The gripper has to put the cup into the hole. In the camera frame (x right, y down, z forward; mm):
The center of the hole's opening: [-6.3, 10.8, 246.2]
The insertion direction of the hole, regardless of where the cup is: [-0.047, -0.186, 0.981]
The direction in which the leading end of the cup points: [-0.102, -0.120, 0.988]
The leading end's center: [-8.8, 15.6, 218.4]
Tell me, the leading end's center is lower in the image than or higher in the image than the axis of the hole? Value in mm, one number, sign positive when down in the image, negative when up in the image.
-1

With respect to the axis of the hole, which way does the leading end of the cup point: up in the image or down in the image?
down

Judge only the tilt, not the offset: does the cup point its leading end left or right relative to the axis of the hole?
left

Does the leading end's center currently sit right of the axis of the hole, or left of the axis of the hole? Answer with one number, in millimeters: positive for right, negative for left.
-4
